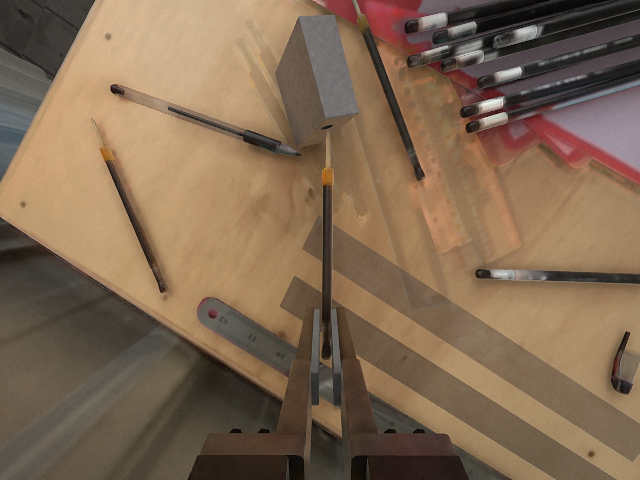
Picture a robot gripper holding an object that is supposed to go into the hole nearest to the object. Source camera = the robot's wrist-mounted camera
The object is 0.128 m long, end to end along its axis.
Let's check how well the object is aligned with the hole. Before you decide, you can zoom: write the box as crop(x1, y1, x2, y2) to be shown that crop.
crop(280, 90, 380, 190)
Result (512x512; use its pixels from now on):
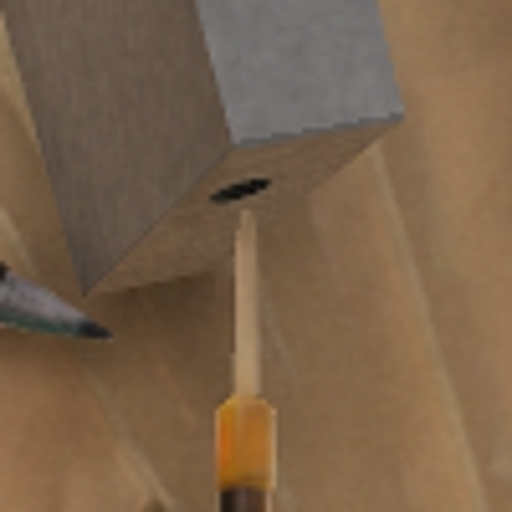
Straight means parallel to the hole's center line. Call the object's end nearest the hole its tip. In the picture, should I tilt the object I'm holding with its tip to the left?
Yes
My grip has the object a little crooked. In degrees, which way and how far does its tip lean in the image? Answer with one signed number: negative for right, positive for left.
-16°
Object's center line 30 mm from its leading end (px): (244, 490)
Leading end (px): (247, 210)
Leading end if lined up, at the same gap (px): (245, 211)
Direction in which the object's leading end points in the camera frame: [0.01, -1.00, -0.05]
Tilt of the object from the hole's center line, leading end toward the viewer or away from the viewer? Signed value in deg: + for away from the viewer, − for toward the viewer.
+6
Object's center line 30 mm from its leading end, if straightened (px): (319, 482)
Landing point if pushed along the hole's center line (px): (241, 189)
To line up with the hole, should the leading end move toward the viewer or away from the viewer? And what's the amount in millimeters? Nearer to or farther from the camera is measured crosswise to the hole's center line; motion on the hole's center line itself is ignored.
Unclear from this view: probably between 7.0 mm toward and 3.0 mm away. I'd look again from closer, or from another side.
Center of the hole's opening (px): (240, 190)
